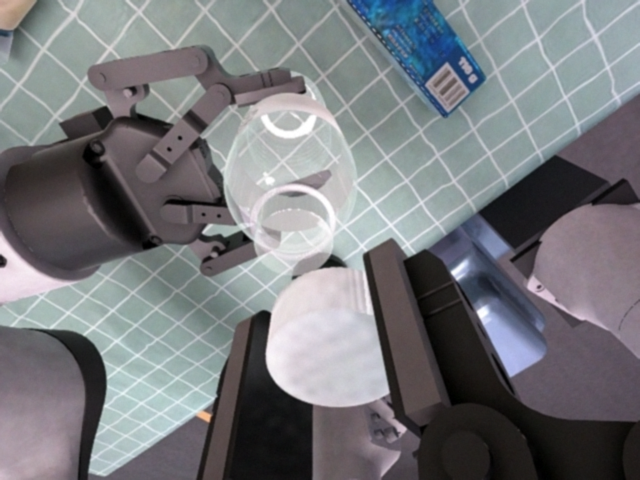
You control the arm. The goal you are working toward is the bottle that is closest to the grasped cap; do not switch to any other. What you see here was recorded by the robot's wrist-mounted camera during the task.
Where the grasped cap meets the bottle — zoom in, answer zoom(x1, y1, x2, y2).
zoom(170, 160, 480, 470)
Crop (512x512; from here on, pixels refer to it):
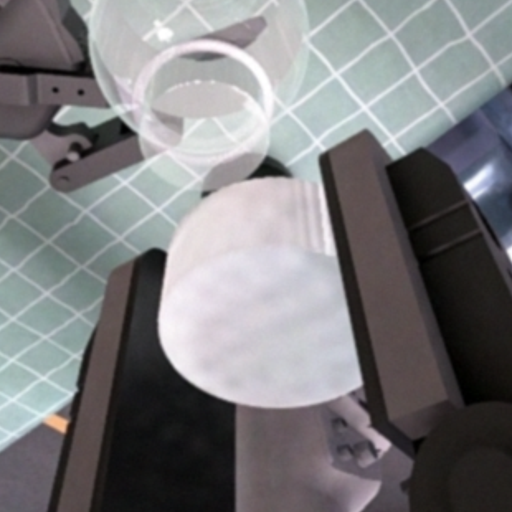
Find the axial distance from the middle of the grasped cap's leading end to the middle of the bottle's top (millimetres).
38.4 mm
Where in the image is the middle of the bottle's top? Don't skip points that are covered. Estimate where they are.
[205, 139]
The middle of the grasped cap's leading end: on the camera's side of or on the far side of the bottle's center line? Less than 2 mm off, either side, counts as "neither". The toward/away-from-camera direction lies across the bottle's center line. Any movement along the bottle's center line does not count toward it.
Camera's side
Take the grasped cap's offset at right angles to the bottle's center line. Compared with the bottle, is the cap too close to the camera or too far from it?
Too close
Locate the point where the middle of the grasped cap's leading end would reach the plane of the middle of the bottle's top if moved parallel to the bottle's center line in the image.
[252, 123]
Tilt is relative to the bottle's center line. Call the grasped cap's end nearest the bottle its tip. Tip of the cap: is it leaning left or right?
Right.
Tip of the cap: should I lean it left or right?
Left.
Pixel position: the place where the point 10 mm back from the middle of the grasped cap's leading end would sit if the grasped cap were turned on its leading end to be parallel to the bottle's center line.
[284, 315]
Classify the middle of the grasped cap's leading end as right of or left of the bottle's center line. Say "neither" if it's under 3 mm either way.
Right
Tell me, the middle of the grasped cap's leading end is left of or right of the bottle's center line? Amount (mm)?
Right, 9.7 mm
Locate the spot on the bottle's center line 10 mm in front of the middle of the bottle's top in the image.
[205, 167]
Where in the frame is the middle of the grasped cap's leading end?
[275, 260]
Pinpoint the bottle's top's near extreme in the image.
[197, 80]
